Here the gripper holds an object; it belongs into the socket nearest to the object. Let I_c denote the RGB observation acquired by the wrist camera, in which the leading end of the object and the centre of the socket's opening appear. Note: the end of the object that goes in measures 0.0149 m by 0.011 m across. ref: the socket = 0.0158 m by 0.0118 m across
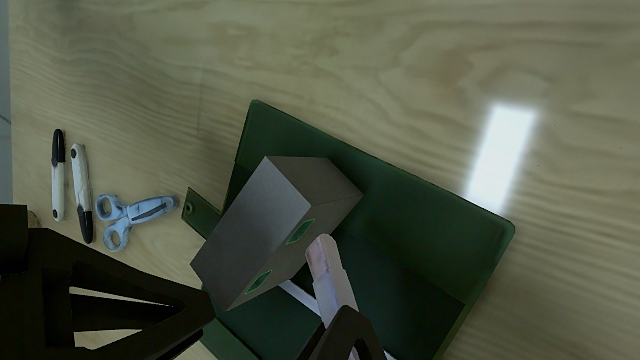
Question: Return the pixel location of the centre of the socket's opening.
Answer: (300, 231)

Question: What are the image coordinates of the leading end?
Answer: (318, 241)

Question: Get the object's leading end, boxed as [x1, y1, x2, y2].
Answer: [304, 232, 332, 250]

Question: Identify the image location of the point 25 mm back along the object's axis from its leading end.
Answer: (331, 286)

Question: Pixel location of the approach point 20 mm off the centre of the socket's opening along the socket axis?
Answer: (326, 260)

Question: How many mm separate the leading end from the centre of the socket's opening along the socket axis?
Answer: 10 mm

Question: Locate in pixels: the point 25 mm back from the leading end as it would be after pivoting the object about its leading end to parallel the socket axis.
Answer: (352, 279)

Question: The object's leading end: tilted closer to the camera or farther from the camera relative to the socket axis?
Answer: farther

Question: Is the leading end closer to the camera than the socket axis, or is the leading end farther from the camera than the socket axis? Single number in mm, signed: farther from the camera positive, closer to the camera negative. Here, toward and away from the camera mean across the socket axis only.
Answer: 1

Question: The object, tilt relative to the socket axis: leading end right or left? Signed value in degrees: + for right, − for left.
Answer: 21.8

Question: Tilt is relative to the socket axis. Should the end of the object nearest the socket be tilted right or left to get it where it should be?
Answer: left

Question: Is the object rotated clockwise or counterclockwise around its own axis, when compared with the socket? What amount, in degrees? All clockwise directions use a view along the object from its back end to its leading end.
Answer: 9.1° counterclockwise

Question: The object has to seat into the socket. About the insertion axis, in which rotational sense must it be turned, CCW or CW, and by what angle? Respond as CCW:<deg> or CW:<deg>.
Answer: CW:9.1
